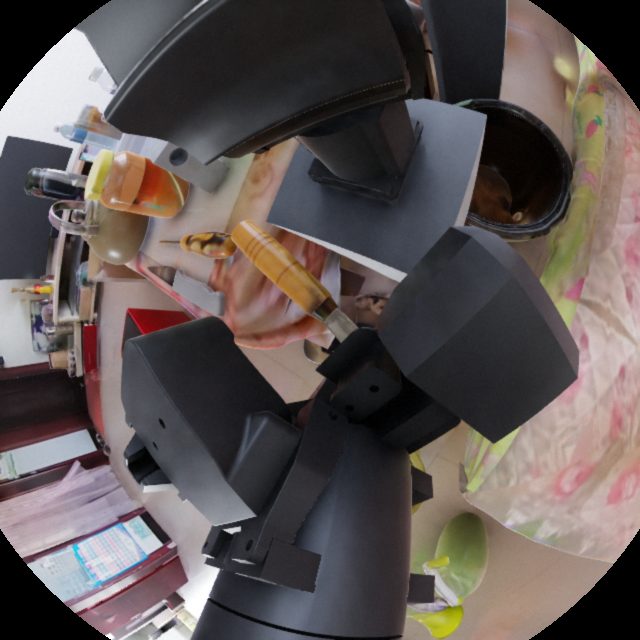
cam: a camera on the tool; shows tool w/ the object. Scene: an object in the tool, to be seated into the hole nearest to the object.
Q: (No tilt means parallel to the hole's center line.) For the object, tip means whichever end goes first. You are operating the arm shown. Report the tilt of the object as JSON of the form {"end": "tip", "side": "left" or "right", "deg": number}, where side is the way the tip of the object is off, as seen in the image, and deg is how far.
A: {"end": "tip", "side": "left", "deg": 6}

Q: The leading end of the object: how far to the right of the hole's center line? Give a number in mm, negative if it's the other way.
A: -3

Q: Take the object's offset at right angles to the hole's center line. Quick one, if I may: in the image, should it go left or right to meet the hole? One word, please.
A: right

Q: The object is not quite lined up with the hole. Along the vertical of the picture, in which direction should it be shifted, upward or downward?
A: Downward

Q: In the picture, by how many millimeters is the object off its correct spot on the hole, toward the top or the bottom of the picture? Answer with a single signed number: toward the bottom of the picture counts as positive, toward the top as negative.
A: -3 mm

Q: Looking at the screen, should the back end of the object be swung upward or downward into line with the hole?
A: upward

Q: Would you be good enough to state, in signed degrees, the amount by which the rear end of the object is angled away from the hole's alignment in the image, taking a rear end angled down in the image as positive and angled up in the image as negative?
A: +8°
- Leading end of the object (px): (242, 230)
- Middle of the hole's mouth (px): (178, 156)
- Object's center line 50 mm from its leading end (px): (286, 272)

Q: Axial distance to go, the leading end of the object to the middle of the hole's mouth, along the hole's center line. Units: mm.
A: Hard to tell at this size: about 150 to 185 mm. A closer look would help.
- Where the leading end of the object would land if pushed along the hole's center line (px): (175, 156)
